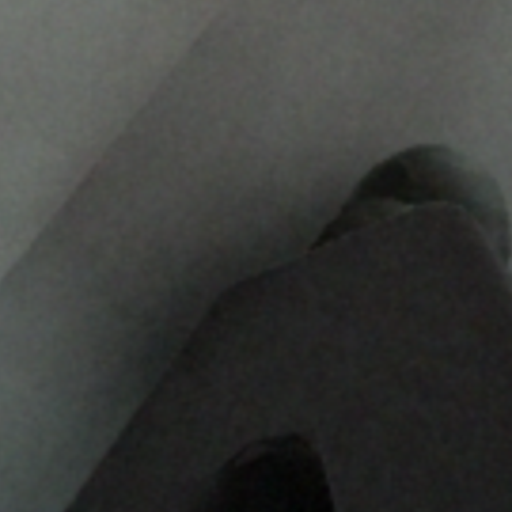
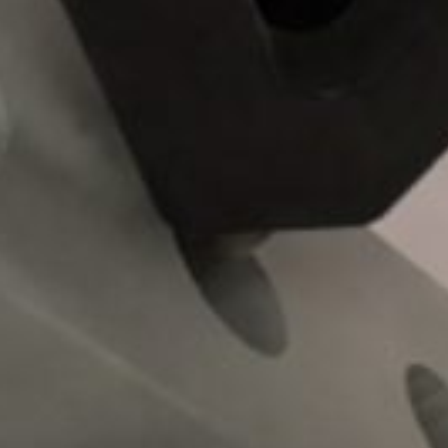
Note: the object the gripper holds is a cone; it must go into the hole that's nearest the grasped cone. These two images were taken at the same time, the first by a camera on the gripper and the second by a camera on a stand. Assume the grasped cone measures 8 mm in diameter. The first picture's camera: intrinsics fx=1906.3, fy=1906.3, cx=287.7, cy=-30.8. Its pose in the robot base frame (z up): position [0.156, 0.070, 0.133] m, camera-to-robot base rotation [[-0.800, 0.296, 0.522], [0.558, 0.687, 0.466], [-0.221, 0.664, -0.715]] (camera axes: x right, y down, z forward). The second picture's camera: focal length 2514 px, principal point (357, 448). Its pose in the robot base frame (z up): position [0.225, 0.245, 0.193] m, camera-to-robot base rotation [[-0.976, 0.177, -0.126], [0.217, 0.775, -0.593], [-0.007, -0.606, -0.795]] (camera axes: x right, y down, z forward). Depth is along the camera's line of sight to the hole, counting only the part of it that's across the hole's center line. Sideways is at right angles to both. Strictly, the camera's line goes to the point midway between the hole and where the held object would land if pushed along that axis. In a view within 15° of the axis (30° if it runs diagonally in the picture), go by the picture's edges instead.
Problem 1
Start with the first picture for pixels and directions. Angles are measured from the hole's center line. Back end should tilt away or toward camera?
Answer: away
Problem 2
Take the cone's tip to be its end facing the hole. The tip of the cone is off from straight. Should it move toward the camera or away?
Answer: toward
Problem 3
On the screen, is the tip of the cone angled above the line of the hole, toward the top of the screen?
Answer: Yes
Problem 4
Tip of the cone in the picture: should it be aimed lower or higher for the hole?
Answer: lower
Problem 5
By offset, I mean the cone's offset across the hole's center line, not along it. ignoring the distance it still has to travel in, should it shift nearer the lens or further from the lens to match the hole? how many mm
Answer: further from the lens, 4.1 mm
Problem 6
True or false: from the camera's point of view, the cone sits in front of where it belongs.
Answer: True
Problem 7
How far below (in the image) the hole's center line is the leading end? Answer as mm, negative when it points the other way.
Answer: 1.5
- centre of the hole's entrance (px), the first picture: (419, 259)
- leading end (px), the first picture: (367, 266)
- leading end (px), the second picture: (208, 211)
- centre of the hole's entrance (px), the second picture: (229, 274)
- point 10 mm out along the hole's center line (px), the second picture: (350, 197)
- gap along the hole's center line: 1.1 mm
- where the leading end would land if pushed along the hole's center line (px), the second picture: (195, 219)
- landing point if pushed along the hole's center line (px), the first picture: (355, 261)
